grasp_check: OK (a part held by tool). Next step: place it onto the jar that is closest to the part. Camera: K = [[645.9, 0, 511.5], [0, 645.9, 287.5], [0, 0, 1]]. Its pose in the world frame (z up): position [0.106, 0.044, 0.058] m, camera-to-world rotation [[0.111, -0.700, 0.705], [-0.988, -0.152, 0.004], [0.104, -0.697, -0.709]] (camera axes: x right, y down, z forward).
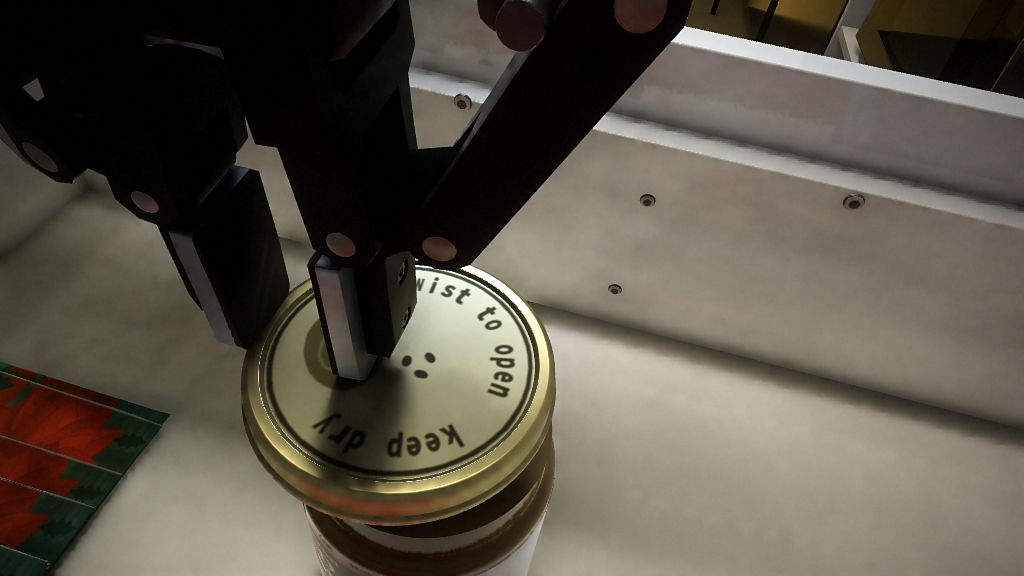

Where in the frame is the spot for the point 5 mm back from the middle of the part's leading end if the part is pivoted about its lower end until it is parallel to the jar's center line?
(404, 365)

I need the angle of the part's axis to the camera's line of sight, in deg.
36

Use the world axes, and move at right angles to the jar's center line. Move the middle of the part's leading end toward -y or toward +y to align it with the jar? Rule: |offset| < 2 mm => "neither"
-y

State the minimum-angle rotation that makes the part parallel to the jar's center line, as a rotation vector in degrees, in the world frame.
[0, 0, 0]

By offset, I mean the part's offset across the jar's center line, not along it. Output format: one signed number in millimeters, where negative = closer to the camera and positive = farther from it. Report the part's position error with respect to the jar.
-3

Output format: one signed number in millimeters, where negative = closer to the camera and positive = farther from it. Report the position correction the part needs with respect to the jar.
3

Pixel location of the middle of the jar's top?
(431, 417)

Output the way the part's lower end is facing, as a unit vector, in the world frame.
[0.01, -0.01, -1.00]

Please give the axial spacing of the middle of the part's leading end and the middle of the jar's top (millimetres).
23

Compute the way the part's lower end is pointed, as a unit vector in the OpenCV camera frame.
[-0.10, 0.69, 0.71]

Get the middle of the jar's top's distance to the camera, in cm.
18.0 cm

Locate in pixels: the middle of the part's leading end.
(404, 378)

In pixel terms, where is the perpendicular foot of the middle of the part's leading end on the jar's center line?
(432, 366)

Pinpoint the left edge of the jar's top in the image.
(303, 421)

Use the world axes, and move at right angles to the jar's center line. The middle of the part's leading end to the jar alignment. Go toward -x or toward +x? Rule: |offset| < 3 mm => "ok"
+x

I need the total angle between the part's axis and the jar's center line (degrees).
1
